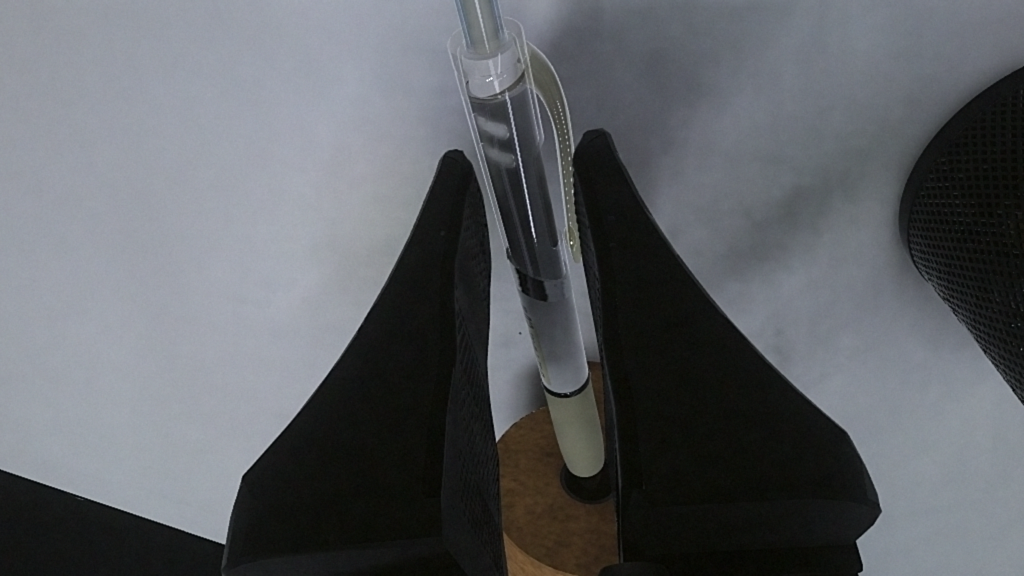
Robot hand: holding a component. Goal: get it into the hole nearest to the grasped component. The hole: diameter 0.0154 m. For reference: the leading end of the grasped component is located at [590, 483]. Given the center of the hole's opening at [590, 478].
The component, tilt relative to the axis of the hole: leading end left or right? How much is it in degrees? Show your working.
Leading end at [590, 483]
50 mm back along its center line: [567, 386]
If it were straight, that would be at [602, 359]
The difference has a component of 31.3 px left
At about 4.17 px/mm, that's 31.3 / 4.17 = 7.5 mm
Its rear end leans asin(7.5 / 50) = 9° that way, so its leading end points right
=> right, 9 degrees

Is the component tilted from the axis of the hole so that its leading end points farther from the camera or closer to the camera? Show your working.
Leading end at [590, 483]
50 mm back along its center line: [567, 386]
If it were straight, that would be at [602, 359]
The difference has a component of 27.0 px closer to the camera
At about 2.93 px/mm, that's 27.0 / 2.93 = 9.2 mm
Its rear end leans asin(9.2 / 50) = 11° that way, so its leading end points farther from the camera
=> farther

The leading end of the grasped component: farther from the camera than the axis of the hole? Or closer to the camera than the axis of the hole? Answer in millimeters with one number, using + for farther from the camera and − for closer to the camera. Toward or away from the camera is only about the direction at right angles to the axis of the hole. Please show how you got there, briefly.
Leading end at [590, 483], hole at [590, 478]
Gap along the axis ≈ 1.1 mm
Pushed straight in, it lands at [590, 486]
Its miss has a component of 7.9 px closer to the camera
Scale that way ≈ 2.84 px/mm
Offset = 7.9 / 2.84 = 2.8 mm
=> -2.8

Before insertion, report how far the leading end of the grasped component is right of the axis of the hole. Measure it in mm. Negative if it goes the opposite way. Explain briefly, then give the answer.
Leading end at [590, 483], hole at [590, 478]
Gap along the axis ≈ 1.1 mm
Pushed straight in, it lands at [590, 486]
Its miss has a component of 1.3 px right
Scale that way ≈ 3.44 px/mm
Offset = 1.3 / 3.44 = 0.4 mm
=> 0.4
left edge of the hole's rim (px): [564, 474]
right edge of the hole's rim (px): [616, 481]
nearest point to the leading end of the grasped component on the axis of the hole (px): [590, 475]
